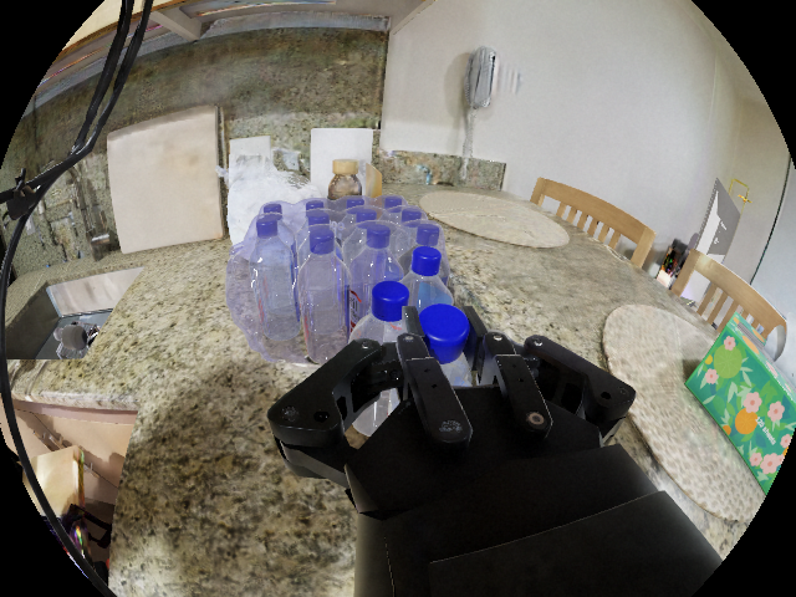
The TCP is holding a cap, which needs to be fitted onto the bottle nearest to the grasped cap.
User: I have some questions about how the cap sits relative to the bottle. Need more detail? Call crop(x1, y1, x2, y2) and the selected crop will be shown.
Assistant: crop(380, 270, 510, 400)
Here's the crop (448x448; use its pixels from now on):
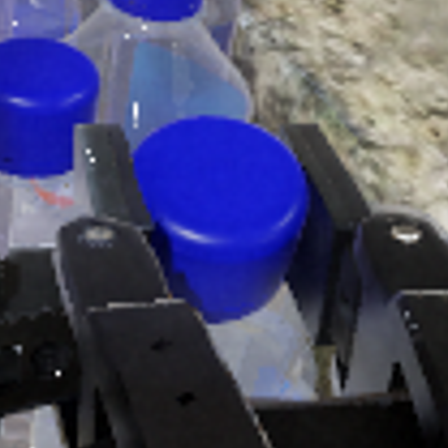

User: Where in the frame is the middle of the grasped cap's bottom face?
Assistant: [202, 252]

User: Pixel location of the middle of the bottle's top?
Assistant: [253, 290]

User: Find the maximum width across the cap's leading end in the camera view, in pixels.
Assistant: 174

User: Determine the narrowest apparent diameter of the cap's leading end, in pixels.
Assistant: 137

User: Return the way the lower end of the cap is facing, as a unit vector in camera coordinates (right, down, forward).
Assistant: [-0.03, 0.71, 0.71]

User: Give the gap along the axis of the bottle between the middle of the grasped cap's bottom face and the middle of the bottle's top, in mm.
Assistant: 7.4

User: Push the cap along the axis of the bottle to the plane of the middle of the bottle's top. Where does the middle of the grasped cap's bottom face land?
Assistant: [194, 282]

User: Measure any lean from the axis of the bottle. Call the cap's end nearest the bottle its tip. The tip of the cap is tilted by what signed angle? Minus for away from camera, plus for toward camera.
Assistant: -11°

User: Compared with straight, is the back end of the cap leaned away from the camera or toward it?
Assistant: Toward the camera

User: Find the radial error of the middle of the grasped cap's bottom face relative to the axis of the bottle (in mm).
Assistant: 10.4
